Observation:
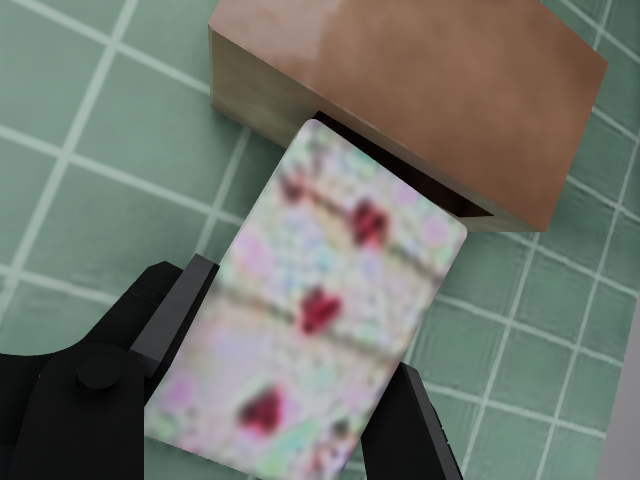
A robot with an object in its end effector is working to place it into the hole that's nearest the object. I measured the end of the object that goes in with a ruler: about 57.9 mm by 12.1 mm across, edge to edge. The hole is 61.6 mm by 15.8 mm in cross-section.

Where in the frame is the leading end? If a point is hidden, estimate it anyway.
(387, 177)
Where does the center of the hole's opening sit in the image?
(400, 172)
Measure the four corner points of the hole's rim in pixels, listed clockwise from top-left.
(319, 110), (495, 215), (459, 217), (303, 127)
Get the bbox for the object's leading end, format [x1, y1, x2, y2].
[301, 114, 470, 226]
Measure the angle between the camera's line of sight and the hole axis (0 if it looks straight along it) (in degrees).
69 deg
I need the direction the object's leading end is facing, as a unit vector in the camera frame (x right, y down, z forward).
[0.50, -0.87, 0.08]
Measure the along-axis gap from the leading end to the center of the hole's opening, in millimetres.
3.5 mm
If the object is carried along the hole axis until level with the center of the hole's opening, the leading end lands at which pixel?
(391, 166)
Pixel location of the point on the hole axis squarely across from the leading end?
(395, 182)
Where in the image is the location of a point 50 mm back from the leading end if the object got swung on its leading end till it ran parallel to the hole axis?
(318, 336)
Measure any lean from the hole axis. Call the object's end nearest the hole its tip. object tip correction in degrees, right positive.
-6
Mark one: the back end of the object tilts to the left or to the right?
left
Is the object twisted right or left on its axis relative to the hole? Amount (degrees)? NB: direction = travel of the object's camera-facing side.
left, 2 deg
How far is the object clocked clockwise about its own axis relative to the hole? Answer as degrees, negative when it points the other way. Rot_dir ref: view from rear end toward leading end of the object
-2
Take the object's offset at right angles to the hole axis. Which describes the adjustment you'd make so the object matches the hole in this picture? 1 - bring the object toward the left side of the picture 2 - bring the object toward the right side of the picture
2
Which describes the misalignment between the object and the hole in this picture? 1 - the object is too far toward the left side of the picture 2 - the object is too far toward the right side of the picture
1
